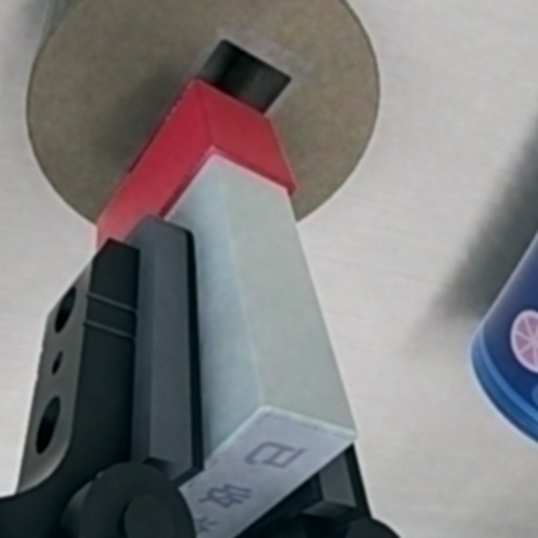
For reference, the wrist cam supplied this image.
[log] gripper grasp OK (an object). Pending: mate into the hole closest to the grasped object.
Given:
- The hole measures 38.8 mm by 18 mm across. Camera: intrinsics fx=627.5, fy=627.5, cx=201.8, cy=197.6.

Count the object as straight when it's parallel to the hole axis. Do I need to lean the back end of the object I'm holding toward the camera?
No.

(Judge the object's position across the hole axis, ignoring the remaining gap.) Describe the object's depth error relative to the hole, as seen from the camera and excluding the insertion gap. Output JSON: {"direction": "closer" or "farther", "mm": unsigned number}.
{"direction": "closer", "mm": 1.7}

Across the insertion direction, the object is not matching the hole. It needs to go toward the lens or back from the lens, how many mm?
Back from the lens, 1.7 mm.

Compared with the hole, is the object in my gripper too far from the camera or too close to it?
It's too close to the camera.

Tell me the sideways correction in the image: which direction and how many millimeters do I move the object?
Right, 6.9 mm

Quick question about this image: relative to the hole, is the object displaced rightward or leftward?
It's displaced leftward.

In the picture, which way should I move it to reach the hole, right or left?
right
